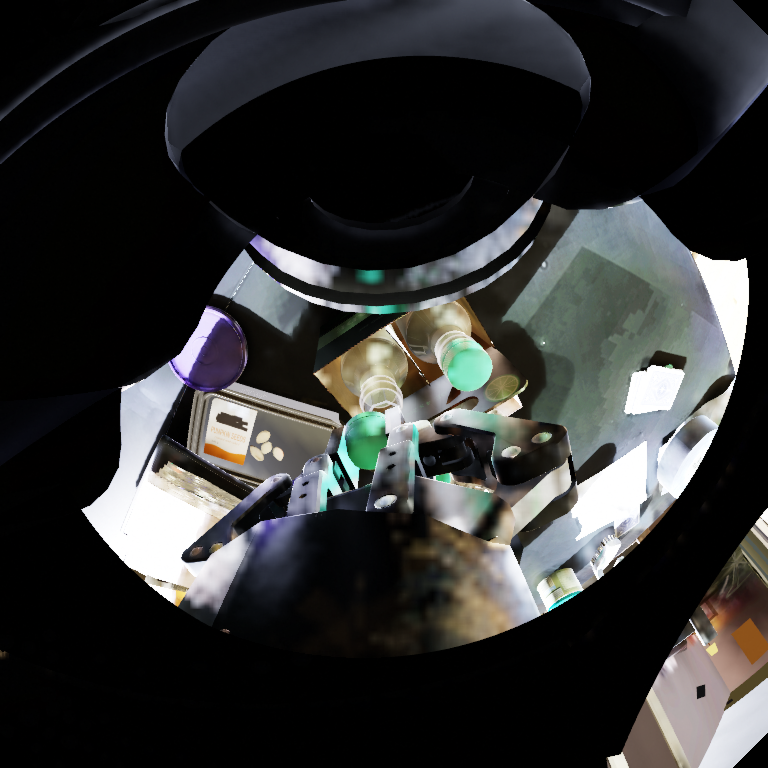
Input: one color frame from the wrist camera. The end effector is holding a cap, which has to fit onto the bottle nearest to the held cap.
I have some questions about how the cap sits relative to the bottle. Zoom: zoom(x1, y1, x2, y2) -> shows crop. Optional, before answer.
zoom(290, 370, 420, 500)
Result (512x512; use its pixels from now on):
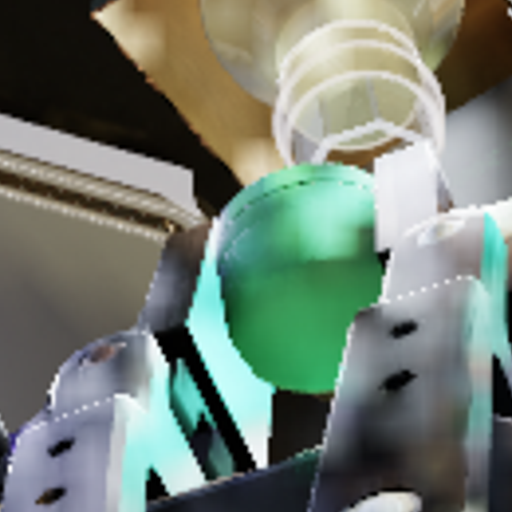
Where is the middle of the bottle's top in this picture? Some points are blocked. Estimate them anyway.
(374, 186)
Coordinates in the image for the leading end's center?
(309, 233)
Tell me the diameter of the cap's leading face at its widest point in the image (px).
189
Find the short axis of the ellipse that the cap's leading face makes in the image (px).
134
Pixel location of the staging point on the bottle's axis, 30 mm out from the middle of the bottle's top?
(402, 314)
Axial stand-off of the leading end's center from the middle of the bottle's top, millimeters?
9.6 mm
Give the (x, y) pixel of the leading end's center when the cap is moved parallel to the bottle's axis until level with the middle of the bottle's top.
(304, 195)
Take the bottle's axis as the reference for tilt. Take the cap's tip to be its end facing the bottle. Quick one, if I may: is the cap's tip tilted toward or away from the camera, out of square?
Toward
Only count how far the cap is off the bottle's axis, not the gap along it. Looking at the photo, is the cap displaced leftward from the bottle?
Yes
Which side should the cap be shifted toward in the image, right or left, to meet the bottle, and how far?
Right, 9.7 mm
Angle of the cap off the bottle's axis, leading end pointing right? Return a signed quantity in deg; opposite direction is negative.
-2
